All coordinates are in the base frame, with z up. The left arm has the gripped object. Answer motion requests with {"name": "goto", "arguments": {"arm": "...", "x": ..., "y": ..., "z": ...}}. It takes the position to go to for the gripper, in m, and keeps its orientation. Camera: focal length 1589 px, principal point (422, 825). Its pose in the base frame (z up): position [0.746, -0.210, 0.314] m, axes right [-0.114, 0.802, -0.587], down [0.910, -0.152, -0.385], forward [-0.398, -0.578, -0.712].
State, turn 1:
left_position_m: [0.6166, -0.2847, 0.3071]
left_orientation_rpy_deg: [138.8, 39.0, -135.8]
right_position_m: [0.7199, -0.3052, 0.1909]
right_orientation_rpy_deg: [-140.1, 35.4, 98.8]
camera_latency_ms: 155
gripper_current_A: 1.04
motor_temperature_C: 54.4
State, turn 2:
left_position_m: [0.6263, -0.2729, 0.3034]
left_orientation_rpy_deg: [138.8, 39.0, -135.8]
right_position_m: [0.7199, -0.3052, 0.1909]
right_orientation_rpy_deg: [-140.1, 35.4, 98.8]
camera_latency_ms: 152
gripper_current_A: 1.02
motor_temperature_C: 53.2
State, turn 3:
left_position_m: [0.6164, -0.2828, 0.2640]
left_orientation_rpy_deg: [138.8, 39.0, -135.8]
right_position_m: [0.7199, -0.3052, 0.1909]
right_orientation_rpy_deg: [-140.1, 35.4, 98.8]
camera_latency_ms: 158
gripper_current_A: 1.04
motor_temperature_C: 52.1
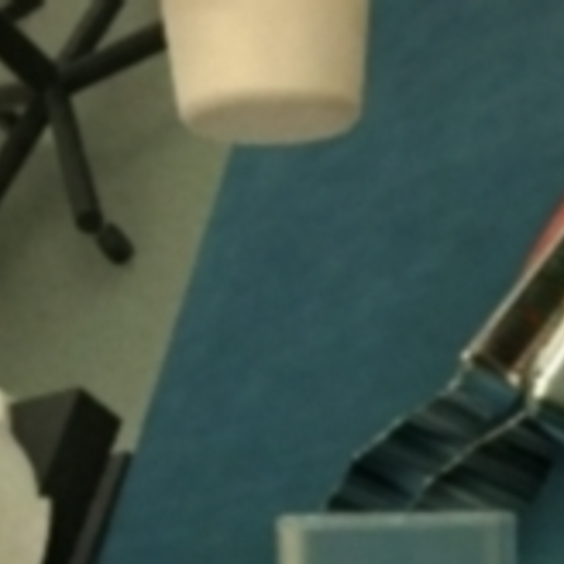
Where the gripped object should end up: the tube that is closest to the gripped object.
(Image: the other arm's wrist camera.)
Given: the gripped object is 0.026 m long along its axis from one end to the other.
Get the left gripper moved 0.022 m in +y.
{"name": "goto", "arguments": {"arm": "left", "x": 0.6164, "y": -0.2608, "z": 0.2640}}

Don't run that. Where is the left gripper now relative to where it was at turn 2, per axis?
[-0.0099, -0.0099, -0.0394]
